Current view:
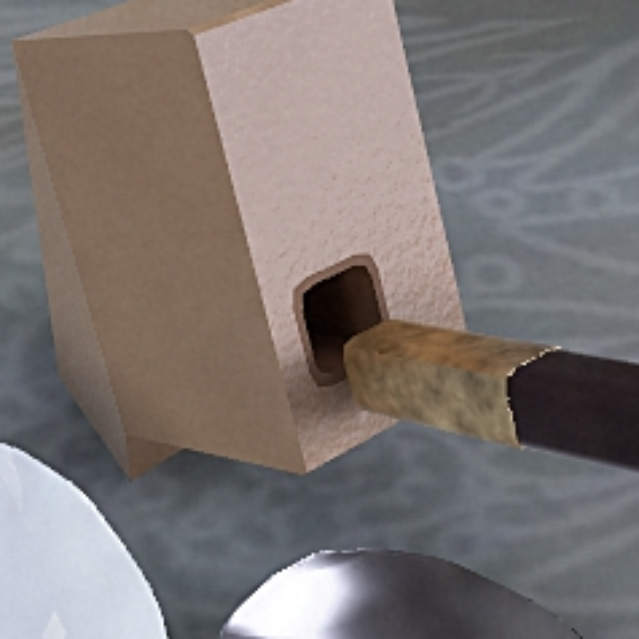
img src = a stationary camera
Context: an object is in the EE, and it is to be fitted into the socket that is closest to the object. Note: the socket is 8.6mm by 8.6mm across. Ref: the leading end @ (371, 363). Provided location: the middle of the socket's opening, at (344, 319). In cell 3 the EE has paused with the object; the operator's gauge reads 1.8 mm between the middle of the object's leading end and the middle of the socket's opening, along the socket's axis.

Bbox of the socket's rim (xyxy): [297, 258, 388, 382]
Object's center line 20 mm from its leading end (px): (524, 394)
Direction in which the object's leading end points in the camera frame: [-0.61, -0.12, 0.79]
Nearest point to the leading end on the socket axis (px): (357, 321)
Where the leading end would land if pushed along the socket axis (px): (357, 361)

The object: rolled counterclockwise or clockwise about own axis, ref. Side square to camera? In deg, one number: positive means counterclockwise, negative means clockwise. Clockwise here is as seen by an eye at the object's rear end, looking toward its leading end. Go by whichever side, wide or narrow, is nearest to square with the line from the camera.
32

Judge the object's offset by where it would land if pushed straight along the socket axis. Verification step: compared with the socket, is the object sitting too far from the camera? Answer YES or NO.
YES

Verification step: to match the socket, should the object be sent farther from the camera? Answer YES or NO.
NO

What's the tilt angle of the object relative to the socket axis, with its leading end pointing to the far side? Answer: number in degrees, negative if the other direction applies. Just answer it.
2

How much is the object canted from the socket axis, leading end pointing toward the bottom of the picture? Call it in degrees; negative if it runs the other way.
-2

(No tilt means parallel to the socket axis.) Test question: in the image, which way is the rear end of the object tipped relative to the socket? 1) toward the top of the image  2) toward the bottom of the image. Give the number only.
2
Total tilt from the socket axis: 3°
